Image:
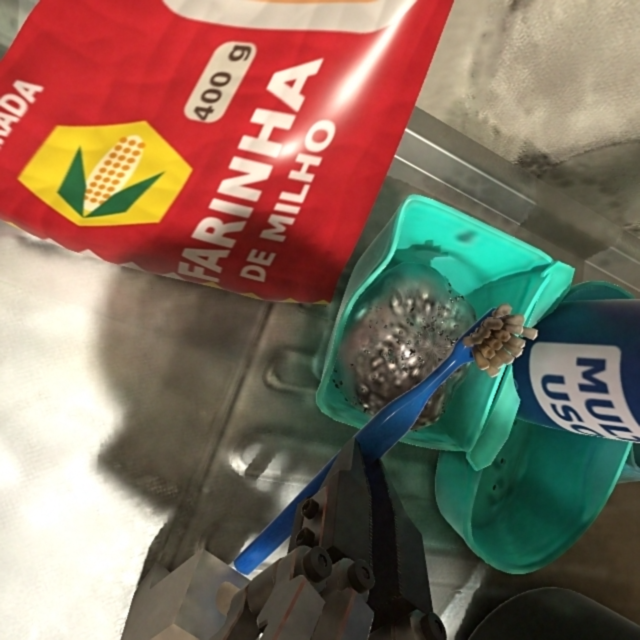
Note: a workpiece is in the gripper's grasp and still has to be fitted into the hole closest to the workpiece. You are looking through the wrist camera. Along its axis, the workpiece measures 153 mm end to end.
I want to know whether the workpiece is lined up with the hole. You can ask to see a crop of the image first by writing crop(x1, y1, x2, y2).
crop(180, 470, 350, 640)
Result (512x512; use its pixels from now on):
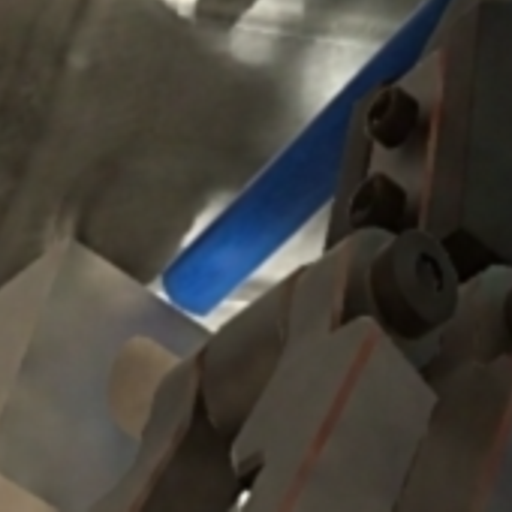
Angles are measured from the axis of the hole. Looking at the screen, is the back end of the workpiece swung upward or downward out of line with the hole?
upward
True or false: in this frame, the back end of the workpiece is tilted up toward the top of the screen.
True
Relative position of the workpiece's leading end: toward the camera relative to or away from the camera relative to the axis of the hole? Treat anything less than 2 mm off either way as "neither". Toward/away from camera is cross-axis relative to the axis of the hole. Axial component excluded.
Away
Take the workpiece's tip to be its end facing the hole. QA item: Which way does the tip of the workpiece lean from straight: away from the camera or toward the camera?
The tip leans 8° toward the camera.
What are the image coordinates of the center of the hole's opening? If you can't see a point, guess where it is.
(158, 397)
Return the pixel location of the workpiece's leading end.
(180, 297)
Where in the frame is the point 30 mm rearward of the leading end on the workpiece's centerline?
(318, 163)
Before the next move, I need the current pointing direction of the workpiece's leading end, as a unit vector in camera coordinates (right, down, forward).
[-0.67, 0.72, 0.18]
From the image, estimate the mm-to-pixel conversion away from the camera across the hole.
6.7
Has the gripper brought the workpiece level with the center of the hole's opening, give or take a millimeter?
Yes
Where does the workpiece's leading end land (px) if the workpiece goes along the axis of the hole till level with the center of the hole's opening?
(177, 299)
